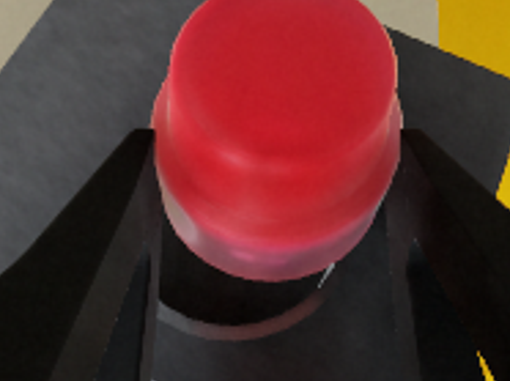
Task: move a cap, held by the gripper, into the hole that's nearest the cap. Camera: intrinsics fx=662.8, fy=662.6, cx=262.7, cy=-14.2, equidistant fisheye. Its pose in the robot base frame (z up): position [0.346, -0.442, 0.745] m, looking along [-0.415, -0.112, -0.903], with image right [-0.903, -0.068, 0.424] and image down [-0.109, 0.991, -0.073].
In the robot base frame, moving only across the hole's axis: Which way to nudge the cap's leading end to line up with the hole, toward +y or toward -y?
+y

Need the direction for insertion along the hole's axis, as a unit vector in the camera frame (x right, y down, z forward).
[-0.03, 0.57, 0.82]

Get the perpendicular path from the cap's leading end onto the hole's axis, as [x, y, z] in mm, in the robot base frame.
[6.0, 4.8, 0.0]

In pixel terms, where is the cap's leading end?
(272, 172)

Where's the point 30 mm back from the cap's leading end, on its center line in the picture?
(283, 55)

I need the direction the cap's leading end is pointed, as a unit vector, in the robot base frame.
[-0.35, 0.59, -0.73]

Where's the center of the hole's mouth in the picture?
(233, 210)

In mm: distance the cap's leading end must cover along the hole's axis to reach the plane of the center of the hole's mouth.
3.8 mm

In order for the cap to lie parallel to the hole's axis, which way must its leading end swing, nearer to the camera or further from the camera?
Further

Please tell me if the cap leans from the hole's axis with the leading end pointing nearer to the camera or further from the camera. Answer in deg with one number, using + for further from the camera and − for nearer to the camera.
-8.1

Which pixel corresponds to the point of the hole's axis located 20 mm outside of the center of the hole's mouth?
(231, 169)

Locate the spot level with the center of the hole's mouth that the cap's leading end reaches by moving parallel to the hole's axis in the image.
(271, 180)

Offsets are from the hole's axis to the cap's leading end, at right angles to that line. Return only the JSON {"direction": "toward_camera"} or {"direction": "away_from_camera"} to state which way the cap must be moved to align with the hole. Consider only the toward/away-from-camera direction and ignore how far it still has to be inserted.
{"direction": "toward_camera"}

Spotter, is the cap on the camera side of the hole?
No

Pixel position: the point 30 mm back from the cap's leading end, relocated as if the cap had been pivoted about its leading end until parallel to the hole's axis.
(283, 87)
